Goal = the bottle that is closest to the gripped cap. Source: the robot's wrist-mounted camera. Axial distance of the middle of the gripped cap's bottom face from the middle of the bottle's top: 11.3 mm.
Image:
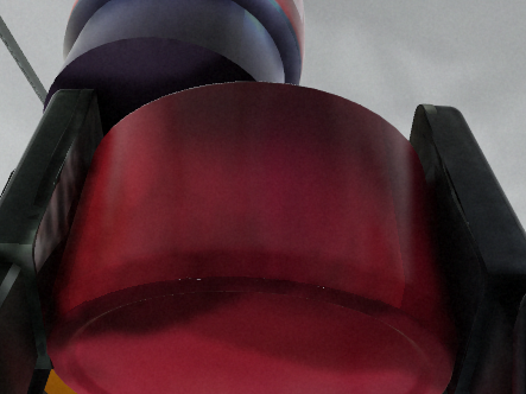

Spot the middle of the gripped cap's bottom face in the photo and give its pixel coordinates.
(253, 197)
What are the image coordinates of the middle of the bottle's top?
(162, 140)
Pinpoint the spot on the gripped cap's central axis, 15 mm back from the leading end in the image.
(248, 287)
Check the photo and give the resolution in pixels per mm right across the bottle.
5.8
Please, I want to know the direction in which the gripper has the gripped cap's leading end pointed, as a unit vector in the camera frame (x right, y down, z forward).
[0.08, -0.69, 0.72]
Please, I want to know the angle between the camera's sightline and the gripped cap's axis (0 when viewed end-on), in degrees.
54
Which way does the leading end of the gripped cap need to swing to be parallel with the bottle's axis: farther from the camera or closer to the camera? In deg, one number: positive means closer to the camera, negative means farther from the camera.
-8
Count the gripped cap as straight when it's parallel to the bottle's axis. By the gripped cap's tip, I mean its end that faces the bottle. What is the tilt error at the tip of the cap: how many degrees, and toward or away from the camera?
8° toward the camera
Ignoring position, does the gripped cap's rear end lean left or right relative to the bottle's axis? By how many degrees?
2° right
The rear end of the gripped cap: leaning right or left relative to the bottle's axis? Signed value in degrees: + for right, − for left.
2
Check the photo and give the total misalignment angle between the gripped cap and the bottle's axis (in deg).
8
